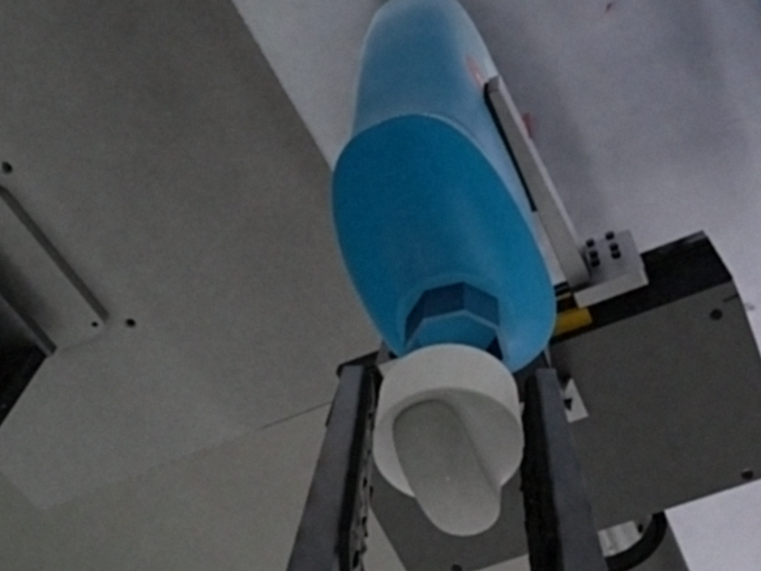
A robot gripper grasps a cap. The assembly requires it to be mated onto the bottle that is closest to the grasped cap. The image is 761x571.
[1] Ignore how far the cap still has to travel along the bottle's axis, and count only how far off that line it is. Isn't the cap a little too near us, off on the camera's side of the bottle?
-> Yes

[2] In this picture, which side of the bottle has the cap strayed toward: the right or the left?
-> It has strayed toward the left.

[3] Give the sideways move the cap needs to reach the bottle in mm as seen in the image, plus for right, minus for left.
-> +2.1 mm

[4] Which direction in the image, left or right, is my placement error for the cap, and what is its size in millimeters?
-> Left, 2.1 mm
